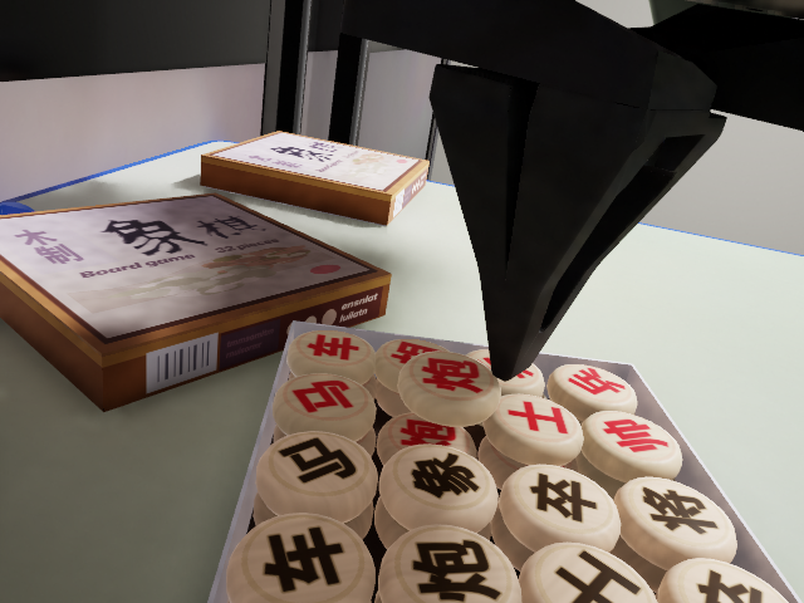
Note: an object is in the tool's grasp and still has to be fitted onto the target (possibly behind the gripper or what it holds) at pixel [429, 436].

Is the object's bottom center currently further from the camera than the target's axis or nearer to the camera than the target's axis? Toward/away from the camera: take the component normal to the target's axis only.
Further
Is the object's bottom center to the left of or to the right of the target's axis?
Right
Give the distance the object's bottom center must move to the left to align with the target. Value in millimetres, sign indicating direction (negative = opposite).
2.6
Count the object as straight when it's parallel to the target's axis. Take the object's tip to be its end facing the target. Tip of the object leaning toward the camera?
No
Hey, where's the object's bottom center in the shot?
(446, 399)
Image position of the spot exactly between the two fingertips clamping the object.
(510, 372)
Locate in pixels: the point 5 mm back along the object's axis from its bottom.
(449, 384)
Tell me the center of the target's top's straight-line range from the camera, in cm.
17.6 cm
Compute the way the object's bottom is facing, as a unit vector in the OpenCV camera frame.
[-0.12, 0.88, 0.46]
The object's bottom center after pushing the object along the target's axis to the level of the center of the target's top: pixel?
(439, 431)
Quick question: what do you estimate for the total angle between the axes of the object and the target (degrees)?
4 degrees
